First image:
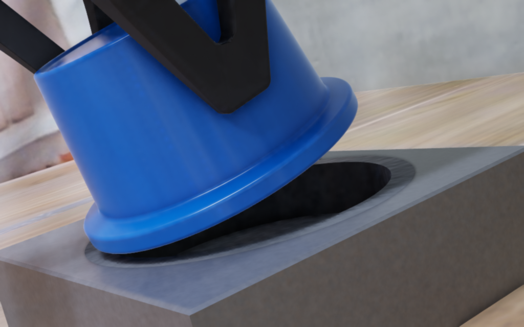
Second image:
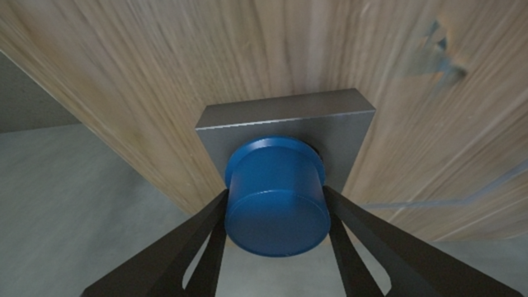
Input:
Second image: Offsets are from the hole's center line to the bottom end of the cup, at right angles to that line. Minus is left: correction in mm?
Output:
4 mm
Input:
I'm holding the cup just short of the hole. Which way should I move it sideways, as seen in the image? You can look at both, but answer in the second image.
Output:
Right.
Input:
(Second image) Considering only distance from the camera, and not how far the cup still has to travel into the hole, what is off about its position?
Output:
It is too close to the camera
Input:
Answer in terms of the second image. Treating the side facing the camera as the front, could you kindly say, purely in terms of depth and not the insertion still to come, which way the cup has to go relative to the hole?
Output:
Toward the back
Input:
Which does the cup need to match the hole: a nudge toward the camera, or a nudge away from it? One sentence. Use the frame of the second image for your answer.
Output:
It needs a nudge away from the camera.
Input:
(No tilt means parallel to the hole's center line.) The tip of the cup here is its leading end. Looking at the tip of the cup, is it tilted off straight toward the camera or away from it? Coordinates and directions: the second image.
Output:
Away
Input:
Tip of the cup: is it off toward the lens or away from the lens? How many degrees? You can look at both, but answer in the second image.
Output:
Away from the lens, 15.7°
